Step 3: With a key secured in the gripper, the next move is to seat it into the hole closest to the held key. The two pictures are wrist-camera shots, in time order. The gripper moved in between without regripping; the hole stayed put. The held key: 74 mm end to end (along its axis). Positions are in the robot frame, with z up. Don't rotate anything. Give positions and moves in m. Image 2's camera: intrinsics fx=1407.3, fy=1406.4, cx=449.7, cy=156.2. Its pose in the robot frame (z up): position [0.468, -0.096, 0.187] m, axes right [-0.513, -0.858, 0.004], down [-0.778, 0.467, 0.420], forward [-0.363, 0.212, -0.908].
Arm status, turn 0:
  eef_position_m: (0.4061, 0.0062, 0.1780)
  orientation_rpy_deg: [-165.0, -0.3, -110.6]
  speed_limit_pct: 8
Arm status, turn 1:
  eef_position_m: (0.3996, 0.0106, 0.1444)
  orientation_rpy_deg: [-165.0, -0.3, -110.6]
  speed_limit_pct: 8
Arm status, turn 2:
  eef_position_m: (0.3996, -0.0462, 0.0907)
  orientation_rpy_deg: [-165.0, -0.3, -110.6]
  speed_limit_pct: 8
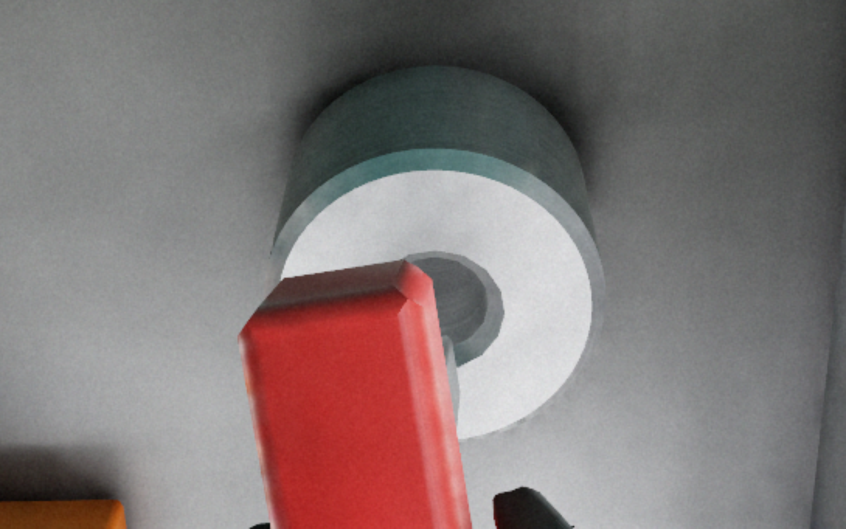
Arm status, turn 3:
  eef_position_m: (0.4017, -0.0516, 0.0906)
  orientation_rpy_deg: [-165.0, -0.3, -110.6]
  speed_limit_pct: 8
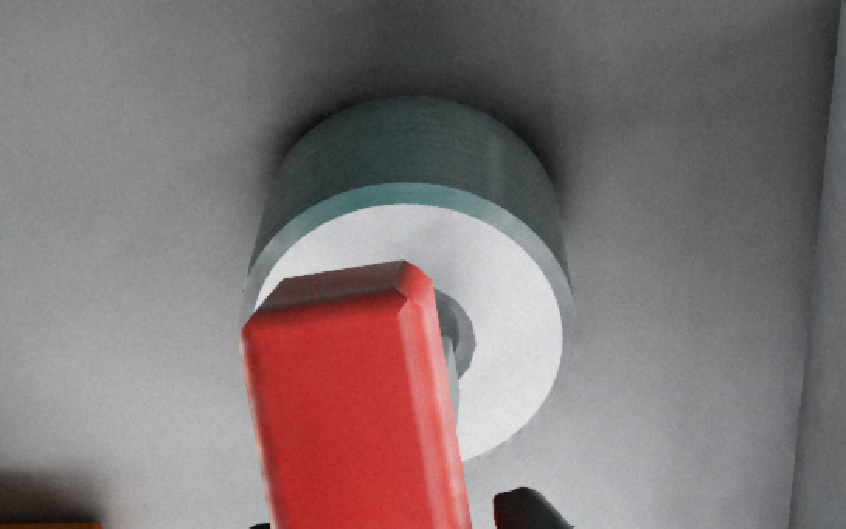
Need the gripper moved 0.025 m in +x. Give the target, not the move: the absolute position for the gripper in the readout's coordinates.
(0.4267, -0.0516, 0.0906)

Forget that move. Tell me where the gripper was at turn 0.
(0.4061, 0.0062, 0.1780)
